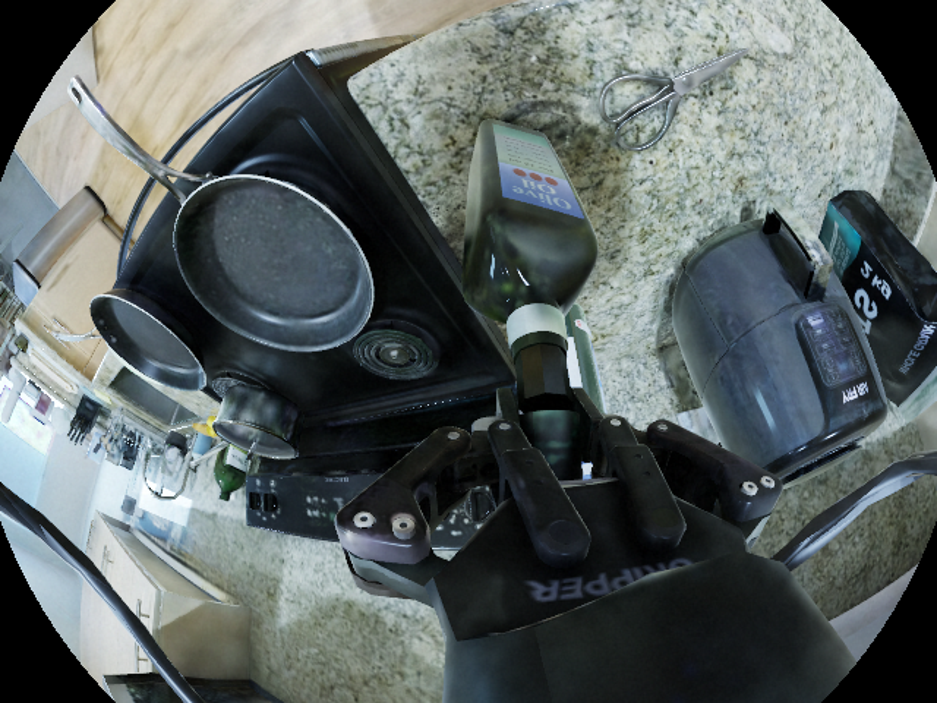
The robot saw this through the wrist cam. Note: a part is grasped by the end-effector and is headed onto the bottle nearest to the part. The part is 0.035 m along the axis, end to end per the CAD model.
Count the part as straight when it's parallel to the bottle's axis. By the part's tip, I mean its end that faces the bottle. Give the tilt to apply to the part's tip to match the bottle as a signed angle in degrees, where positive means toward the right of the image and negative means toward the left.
-2.4°

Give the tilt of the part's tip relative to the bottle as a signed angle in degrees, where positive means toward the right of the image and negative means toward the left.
+2.4°

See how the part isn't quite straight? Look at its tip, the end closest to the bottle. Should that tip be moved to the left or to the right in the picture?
Left

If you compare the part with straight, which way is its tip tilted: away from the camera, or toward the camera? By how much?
Toward the camera, 13.0 degrees

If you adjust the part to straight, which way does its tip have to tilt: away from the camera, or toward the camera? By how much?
Away from the camera, 13.0 degrees

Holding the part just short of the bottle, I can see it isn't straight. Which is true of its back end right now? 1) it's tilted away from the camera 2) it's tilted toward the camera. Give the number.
1
